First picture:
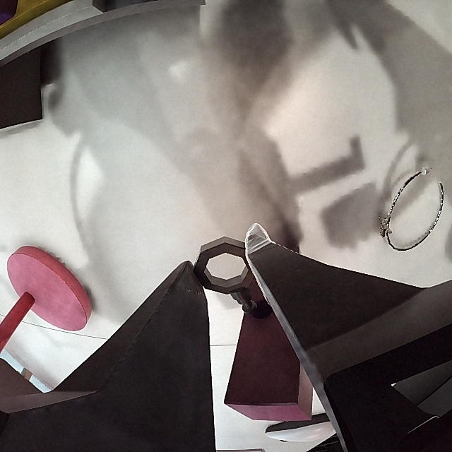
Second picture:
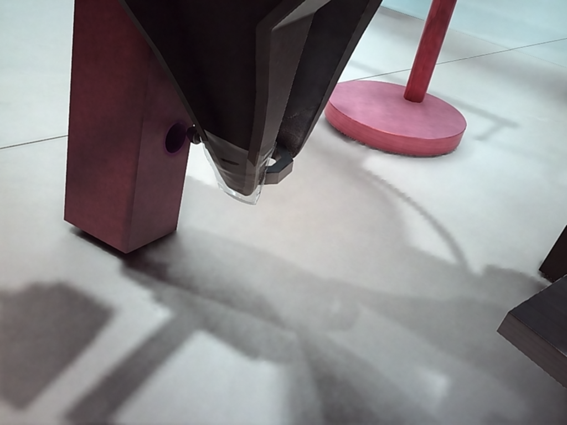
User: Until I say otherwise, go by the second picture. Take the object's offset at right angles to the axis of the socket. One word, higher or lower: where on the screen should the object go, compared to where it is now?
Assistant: lower
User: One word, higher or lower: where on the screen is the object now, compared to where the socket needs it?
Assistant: higher
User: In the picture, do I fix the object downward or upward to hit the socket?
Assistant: Fix it downward in the picture.
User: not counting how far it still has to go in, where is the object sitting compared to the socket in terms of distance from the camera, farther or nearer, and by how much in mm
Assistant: farther, 2 mm
